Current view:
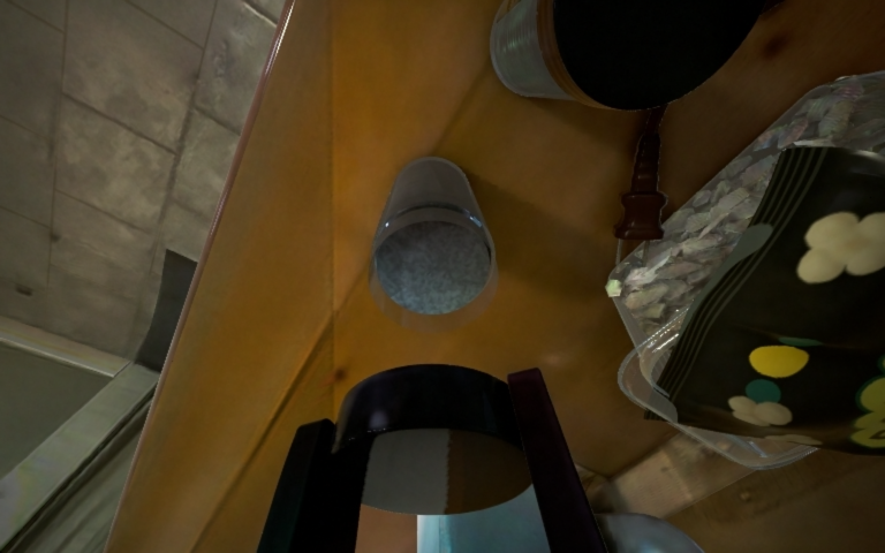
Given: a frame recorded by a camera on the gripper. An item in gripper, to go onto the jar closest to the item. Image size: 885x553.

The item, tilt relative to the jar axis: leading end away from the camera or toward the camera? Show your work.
Leading end at (433, 420)
10 mm back along its center line: (432, 464)
If it were straight, that would be at (433, 461)
The difference has a component of 3.6 px away from the camera
At about 2.69 px/mm, that's 3.6 / 2.69 = 1.3 mm
Its back end leans asin(1.3 / 10) = 7° that way, so its leading end points toward the camera
=> toward
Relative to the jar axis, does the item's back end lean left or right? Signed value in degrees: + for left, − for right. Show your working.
Leading end at (433, 420)
10 mm back along its center line: (432, 464)
If it were straight, that would be at (433, 461)
The difference has a component of 1.4 px left
At about 4.62 px/mm, that's 1.4 / 4.62 = 0.3 mm
Its back end leans asin(0.3 / 10) = 2° that way, so its leading end points right
=> 2
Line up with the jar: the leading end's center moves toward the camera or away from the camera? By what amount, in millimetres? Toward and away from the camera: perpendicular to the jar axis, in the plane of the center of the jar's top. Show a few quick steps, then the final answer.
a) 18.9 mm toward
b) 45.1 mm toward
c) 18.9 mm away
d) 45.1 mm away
Leading end at (433, 420), jar at (433, 268)
Gap along the axis ≈ 41.9 mm
Pushed straight on, it lands at (431, 316)
Its miss has a component of 47.0 px away from the camera
Scale that way ≈ 2.49 px/mm
Offset = 47.0 / 2.49 = 18.9 mm
=> a
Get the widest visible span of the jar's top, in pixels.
112 px
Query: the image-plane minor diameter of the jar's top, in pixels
98 px
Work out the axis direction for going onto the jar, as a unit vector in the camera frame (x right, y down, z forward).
[-0.04, -0.50, 0.87]
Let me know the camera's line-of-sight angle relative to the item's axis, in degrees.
61°
